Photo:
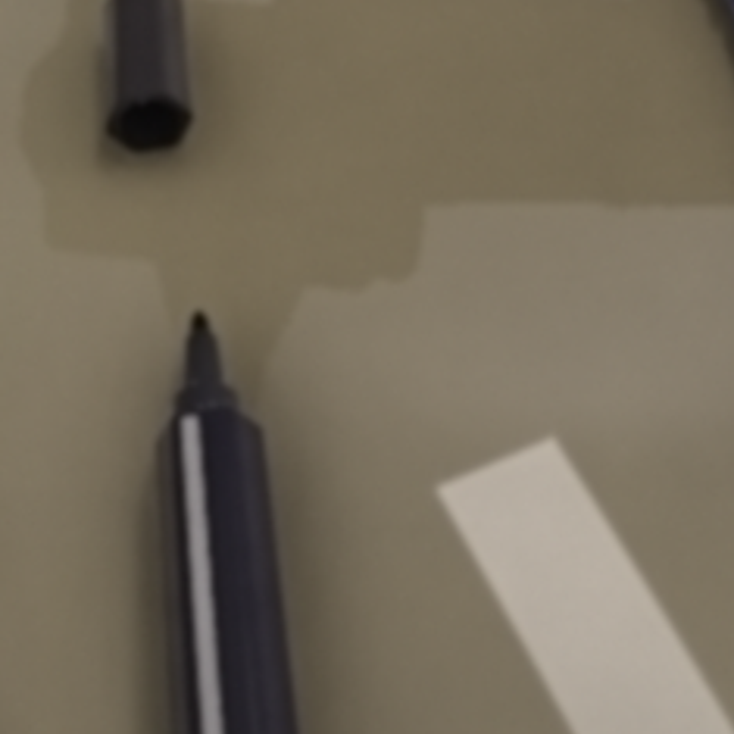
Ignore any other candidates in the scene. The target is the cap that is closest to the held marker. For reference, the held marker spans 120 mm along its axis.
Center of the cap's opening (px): (149, 124)
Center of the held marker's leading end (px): (198, 310)
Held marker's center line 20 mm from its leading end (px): (210, 455)
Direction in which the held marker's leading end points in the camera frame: [-0.08, -0.75, 0.66]
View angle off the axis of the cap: 42.6°
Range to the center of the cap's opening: 15.0 cm
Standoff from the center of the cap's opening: 31.0 mm
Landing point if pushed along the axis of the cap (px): (182, 119)
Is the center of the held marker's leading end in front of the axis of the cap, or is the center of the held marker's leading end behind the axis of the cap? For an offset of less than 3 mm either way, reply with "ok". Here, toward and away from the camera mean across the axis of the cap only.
ok
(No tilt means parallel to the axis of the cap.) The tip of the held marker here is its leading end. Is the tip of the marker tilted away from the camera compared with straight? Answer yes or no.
yes
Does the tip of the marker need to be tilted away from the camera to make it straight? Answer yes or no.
no
